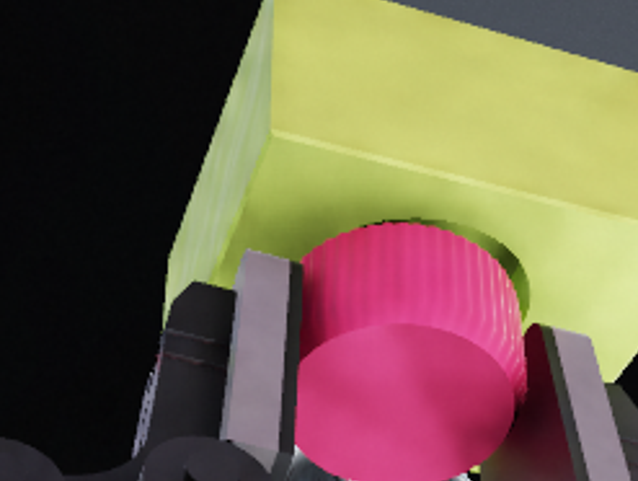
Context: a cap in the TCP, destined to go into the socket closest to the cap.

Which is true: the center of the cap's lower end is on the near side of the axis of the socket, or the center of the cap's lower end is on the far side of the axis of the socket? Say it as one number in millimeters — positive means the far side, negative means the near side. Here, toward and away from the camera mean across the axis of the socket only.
-4.7

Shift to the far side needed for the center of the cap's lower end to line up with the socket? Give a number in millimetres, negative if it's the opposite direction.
4.7

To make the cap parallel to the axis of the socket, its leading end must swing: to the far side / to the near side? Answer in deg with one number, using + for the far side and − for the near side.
-8
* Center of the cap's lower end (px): (398, 318)
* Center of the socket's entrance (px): (409, 303)
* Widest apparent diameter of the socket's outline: 243 px
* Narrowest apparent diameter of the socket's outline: 158 px
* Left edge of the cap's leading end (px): (276, 323)
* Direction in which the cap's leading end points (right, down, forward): [-0.03, -0.66, 0.75]
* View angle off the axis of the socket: 49°
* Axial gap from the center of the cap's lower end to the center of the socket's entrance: 6.5 mm
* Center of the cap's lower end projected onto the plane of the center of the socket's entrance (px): (396, 280)
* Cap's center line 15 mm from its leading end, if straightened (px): (402, 415)
